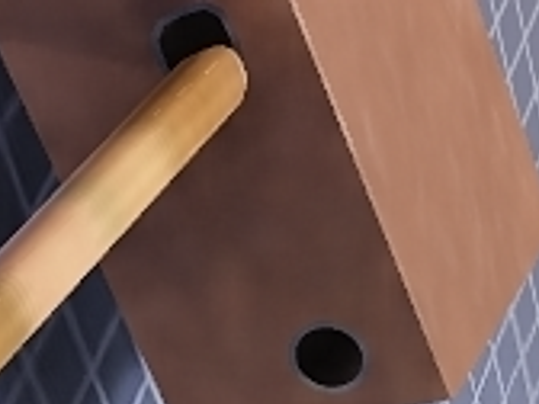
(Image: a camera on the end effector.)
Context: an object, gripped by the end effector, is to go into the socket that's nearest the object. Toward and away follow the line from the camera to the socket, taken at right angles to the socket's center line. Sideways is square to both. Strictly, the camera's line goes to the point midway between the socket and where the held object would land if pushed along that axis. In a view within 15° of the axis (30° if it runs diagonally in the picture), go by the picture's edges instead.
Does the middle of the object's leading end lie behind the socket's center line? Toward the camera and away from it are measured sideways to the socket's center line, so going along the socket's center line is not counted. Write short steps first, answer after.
Leading end at (221, 70), socket at (196, 49)
Gap along the axis ≈ 4.6 mm
Pushed straight in, it lands at (237, 52)
Its miss has a component of 24.7 px toward the viewer
Scale that way ≈ 8.66 px/mm
Offset = 24.7 / 8.66 = 2.9 mm
Final answer: No
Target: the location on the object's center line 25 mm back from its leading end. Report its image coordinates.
(125, 173)
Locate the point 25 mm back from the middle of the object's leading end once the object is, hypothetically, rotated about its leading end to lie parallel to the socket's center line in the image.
(128, 174)
